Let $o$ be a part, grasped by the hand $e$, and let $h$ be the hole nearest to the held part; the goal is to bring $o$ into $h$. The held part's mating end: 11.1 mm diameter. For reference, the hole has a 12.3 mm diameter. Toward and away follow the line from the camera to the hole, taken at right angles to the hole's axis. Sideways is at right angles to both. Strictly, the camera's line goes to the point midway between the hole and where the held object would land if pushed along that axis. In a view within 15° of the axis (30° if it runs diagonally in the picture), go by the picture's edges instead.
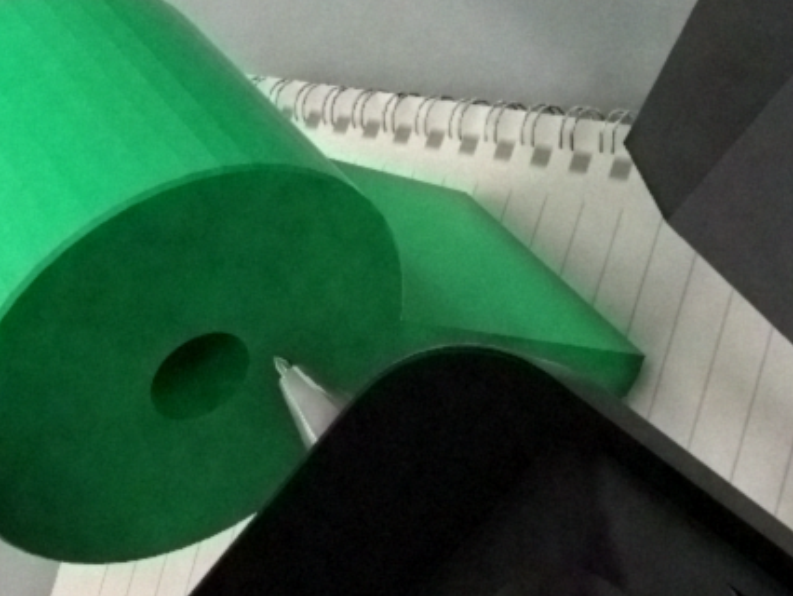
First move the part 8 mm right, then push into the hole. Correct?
No. That move goes the wrong way. Swing the part's rear end 2° left and 16° toward the camera, pivoting on its leading end. Move the part 8 mm left. Then slide it straight in.

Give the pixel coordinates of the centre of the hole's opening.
(200, 376)

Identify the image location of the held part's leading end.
(275, 356)

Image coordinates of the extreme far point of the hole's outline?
(222, 404)

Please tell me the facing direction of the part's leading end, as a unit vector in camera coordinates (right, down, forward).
[-0.65, -0.62, 0.44]

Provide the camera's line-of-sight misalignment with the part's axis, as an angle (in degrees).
65°

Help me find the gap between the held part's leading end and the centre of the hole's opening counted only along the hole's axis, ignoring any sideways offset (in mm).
5 mm

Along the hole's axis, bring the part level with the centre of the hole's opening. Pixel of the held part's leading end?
(256, 333)

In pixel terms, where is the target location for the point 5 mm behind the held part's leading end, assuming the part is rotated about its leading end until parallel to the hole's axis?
(296, 383)
